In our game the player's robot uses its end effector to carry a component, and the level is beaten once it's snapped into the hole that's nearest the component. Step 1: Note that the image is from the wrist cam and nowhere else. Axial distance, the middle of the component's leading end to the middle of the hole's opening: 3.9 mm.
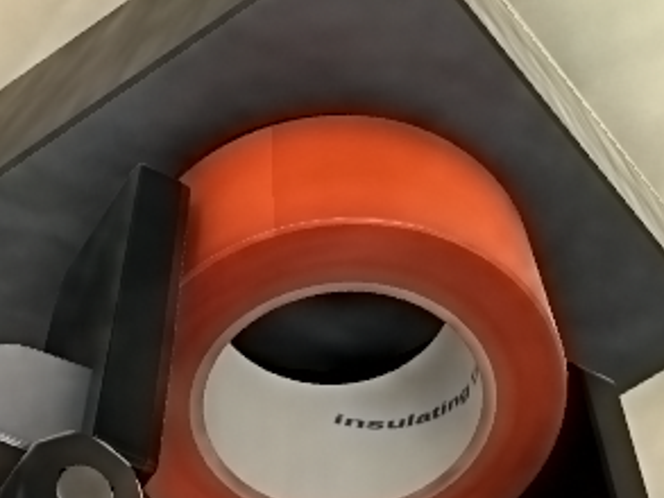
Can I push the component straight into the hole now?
No. Move the component 0.7 mm to the left and 3.4 mm further from the camera. Then push it straight in.
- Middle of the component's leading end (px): (333, 285)
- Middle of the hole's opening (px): (327, 285)
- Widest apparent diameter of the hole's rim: 399 px
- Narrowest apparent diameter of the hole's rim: 321 px
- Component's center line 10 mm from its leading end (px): (338, 344)
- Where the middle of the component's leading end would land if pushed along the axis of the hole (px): (331, 264)
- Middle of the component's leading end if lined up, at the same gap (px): (329, 307)
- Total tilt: 1°
